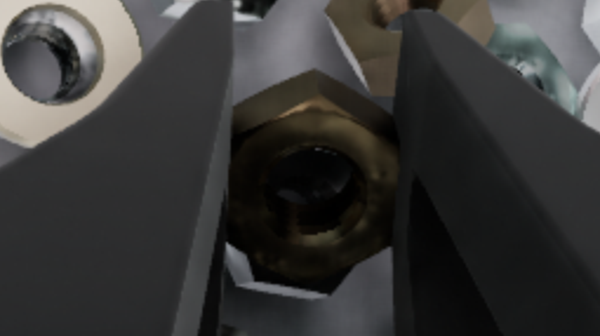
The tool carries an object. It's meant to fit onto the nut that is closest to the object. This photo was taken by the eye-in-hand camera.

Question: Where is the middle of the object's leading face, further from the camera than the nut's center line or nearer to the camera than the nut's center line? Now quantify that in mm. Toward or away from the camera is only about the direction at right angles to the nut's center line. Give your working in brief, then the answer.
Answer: Leading end at (307, 159), nut at (305, 217)
Gap along the axis ≈ 6.0 mm
Pushed straight on, it lands at (282, 169)
Its miss has a component of 5.9 px nearer to the camera
Scale that way ≈ 10.59 px/mm
Offset = 5.9 / 10.59 = 0.6 mm
Answer: 0.6 mm nearer

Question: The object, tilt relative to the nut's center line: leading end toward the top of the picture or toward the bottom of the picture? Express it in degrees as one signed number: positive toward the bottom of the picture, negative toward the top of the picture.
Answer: -25

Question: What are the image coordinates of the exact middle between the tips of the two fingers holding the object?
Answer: (314, 71)

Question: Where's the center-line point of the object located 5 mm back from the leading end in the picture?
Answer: (310, 184)

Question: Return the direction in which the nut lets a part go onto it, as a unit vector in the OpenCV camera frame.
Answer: [-0.42, 0.16, 0.90]

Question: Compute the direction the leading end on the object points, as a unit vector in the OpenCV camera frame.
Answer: [-0.11, -0.39, 0.91]

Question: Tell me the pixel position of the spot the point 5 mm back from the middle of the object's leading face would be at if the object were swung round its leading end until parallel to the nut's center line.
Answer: (329, 150)

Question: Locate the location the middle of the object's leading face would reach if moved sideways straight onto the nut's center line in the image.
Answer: (331, 209)
